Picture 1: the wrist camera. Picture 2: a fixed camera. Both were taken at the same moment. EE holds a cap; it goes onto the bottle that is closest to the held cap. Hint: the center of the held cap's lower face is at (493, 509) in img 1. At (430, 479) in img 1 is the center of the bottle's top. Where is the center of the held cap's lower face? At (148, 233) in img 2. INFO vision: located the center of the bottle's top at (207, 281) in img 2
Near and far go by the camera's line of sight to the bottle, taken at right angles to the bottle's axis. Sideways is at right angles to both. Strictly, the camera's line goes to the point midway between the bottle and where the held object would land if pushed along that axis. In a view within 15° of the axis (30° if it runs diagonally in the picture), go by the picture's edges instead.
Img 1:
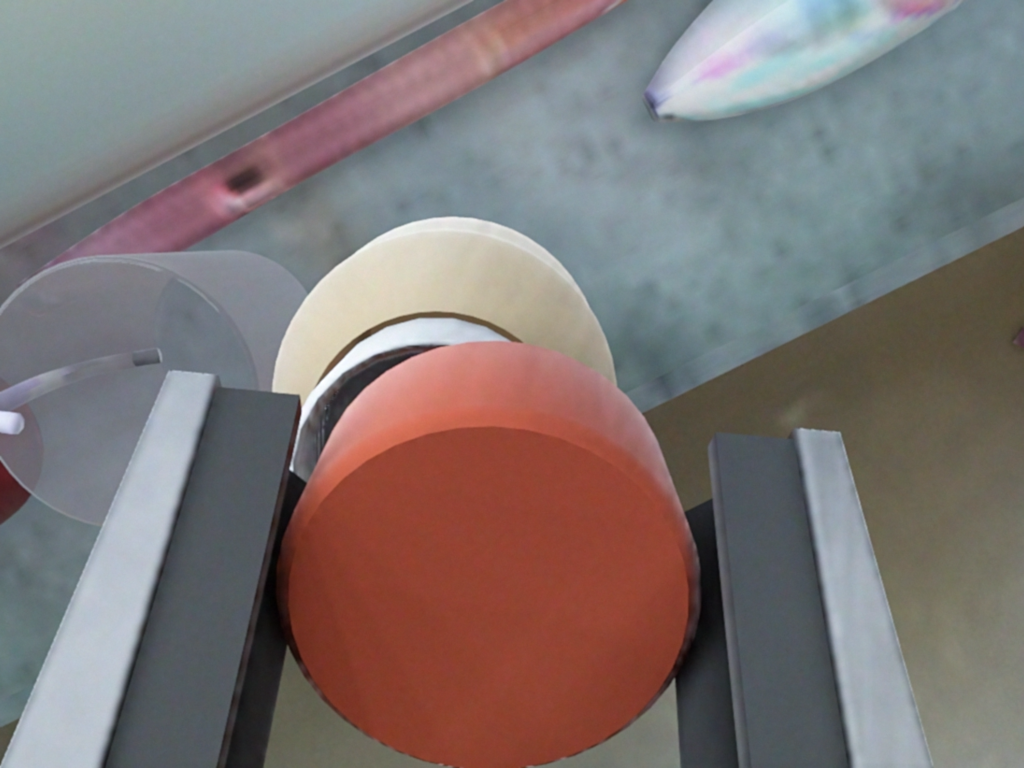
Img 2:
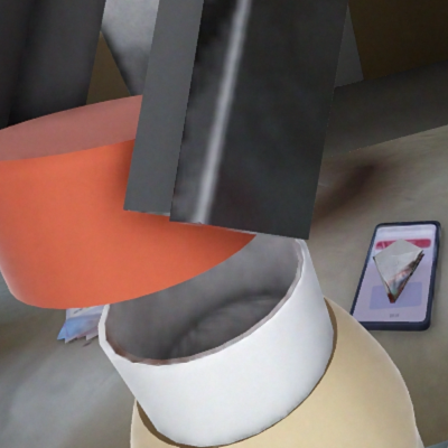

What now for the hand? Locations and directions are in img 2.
Swing the cap's tail end 8° left and 4° to the near side, pivoting on its leading end. Shift the cap 4.8 mm right and 6.0 mm to the near side. Then guide it straight on.
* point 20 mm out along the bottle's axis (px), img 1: (419, 538)
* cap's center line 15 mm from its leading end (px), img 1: (489, 581)
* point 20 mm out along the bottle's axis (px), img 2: (160, 182)
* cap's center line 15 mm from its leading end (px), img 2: (121, 148)
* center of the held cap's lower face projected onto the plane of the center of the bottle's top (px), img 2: (172, 278)
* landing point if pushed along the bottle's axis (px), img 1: (492, 482)
